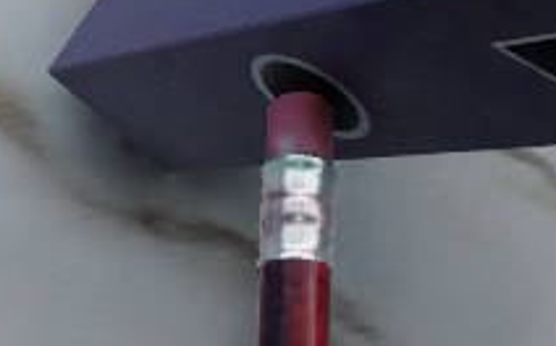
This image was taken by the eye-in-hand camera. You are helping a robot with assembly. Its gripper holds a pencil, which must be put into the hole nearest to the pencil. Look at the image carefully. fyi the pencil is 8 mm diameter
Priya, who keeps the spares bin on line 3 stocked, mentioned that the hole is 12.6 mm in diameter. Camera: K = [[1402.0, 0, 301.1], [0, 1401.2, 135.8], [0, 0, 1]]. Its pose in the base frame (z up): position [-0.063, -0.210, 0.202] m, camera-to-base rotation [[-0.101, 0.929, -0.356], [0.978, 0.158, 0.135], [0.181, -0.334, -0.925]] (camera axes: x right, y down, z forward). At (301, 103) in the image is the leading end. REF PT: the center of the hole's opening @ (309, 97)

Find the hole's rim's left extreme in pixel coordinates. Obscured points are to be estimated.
(261, 67)
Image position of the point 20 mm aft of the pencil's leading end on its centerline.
(295, 276)
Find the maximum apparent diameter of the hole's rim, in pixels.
113 px
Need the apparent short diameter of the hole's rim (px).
46 px
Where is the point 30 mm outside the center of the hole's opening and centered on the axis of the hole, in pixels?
(172, 323)
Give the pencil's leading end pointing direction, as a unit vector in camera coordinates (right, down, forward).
[0.03, -0.91, 0.42]
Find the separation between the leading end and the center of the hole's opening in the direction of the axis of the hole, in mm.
2.1 mm
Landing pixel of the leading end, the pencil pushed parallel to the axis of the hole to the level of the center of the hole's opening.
(310, 88)
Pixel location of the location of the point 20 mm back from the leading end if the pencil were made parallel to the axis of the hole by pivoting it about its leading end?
(210, 253)
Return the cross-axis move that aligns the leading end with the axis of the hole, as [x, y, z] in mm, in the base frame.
[0.1, 0.3, -2.1]
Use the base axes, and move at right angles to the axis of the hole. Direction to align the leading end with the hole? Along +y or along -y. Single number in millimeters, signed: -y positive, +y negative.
-0.3
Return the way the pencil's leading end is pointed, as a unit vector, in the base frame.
[-1.00, -0.06, -0.08]
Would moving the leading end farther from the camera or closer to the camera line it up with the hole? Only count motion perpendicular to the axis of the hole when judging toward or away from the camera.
Farther
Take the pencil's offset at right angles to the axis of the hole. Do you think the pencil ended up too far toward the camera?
Yes
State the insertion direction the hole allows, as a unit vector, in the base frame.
[-0.92, 0.39, 0.00]
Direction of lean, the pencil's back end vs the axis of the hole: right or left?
Right
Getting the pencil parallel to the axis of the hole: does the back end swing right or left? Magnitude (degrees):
Left, 26°
